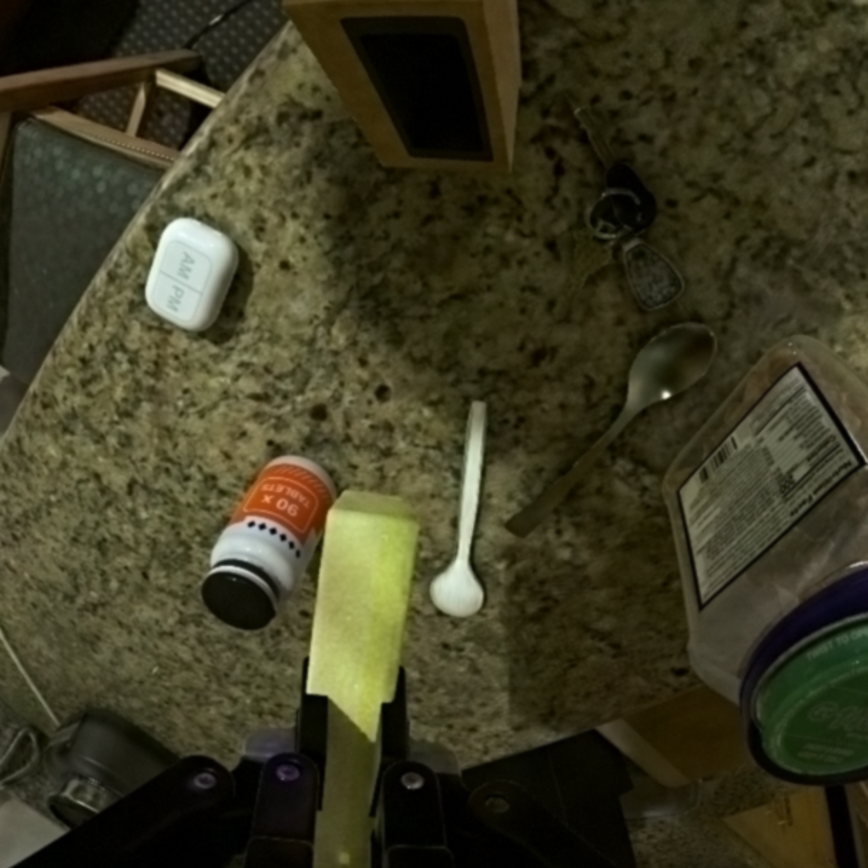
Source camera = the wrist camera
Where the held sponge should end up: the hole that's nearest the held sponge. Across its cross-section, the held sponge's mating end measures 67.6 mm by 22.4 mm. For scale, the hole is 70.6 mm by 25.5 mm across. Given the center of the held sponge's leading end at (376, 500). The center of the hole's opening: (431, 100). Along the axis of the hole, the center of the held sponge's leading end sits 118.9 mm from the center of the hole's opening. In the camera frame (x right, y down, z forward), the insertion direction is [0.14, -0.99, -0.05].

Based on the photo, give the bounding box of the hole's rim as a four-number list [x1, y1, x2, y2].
[357, 33, 485, 152]
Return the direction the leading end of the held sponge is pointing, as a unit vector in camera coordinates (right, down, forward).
[0.12, -0.99, -0.03]
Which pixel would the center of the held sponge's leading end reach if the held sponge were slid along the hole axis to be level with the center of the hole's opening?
(429, 107)
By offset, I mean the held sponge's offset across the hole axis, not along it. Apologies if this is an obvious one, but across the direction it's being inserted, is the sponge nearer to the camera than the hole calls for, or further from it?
further
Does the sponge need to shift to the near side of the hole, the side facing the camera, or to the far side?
near
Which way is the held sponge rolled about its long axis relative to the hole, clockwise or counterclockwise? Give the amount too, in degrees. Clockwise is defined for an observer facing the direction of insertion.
14° clockwise
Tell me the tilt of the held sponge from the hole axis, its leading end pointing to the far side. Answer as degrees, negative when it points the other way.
+1
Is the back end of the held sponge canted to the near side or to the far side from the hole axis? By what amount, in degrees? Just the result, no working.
1° to the near side
